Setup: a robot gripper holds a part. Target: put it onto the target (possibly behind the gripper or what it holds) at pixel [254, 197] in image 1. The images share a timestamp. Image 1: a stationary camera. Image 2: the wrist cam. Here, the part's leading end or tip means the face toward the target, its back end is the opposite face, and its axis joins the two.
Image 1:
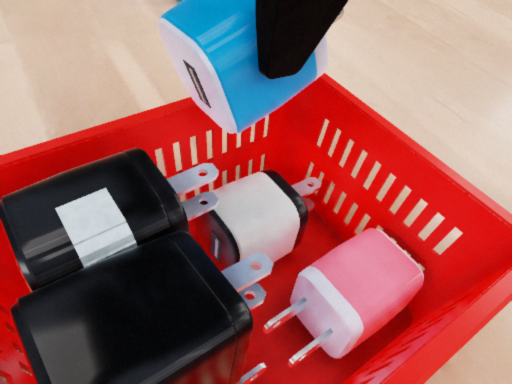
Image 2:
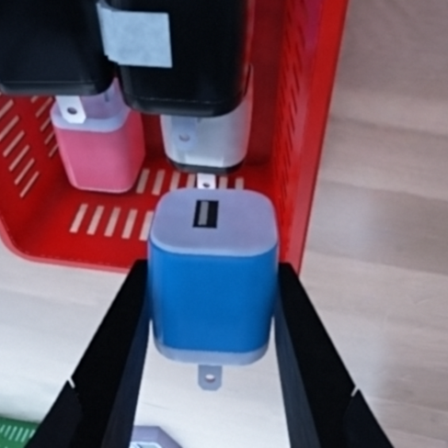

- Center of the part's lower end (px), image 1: [257, 92]
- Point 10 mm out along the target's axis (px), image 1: [258, 178]
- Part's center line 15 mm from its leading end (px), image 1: [246, 50]
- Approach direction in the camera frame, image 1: [-0.11, 0.66, 0.74]
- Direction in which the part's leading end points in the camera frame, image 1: [0.20, 0.59, 0.78]
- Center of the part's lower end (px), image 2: [215, 238]
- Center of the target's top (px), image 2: [200, 142]
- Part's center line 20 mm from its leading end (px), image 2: [212, 284]
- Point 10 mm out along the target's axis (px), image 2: [195, 162]
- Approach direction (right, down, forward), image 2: [0.18, -0.70, 0.69]
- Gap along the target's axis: 36 mm
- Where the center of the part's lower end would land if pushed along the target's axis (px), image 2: [232, 153]
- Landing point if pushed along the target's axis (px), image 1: [246, 175]

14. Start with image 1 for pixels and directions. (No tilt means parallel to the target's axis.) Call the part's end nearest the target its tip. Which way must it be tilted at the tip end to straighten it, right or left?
left

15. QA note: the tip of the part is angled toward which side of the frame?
Right

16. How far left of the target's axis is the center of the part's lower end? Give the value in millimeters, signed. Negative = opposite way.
4

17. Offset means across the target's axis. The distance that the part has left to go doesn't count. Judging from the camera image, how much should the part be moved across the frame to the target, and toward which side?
4 mm toward the right

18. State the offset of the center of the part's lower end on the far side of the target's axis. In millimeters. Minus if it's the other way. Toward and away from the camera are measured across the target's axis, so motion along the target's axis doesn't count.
10

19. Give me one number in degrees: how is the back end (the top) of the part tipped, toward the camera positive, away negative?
+7°

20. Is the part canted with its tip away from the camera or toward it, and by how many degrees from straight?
Tip away from the camera, 7°

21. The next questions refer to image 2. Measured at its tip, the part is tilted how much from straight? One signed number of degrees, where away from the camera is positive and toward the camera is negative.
+18°

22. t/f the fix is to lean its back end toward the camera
false
